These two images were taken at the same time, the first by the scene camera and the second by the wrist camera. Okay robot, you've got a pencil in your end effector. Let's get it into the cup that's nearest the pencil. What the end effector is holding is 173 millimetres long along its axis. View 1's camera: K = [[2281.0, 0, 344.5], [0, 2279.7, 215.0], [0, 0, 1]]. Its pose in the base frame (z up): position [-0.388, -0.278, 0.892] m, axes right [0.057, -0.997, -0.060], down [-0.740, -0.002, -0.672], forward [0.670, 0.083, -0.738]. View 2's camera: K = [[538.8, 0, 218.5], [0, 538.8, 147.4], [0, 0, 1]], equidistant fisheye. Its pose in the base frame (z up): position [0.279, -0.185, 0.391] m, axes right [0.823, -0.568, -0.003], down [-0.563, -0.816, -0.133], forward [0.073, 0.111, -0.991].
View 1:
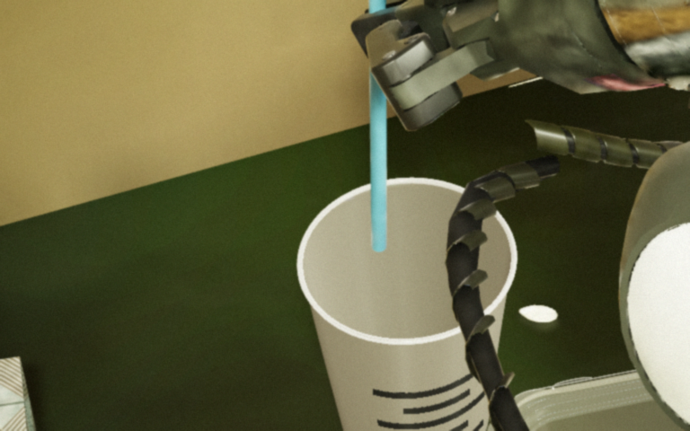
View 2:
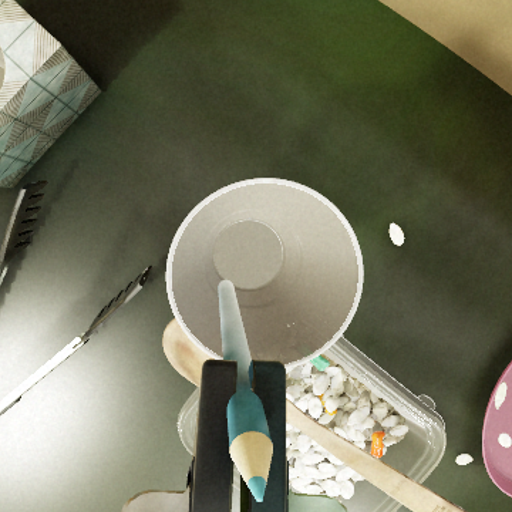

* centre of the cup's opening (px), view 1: [406, 257]
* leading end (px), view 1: [378, 247]
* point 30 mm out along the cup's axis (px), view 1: [403, 211]
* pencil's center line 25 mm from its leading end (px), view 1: [378, 208]
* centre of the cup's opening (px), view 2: [266, 277]
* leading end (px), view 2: [225, 286]
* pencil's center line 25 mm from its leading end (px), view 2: [227, 297]
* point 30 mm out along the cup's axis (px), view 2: [272, 284]
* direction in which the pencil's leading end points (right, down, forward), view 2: [-0.01, 0.09, 1.00]
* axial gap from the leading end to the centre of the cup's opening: 26 mm
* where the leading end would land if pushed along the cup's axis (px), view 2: [225, 280]
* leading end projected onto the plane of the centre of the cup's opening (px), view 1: [381, 286]

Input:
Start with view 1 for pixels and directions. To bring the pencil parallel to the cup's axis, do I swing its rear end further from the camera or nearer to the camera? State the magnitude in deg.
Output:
0.9 degrees further

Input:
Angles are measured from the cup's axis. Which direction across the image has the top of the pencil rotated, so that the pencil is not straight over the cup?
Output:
Right

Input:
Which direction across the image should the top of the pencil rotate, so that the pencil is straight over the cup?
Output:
Left

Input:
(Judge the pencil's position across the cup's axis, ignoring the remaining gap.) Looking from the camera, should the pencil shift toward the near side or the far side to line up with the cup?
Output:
Far side

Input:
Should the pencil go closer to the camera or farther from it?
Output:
Farther

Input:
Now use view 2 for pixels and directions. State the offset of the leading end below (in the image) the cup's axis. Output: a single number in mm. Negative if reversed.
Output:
1

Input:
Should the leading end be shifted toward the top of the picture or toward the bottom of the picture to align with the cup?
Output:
up

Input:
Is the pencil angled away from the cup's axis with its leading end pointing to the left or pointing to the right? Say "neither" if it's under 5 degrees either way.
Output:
neither
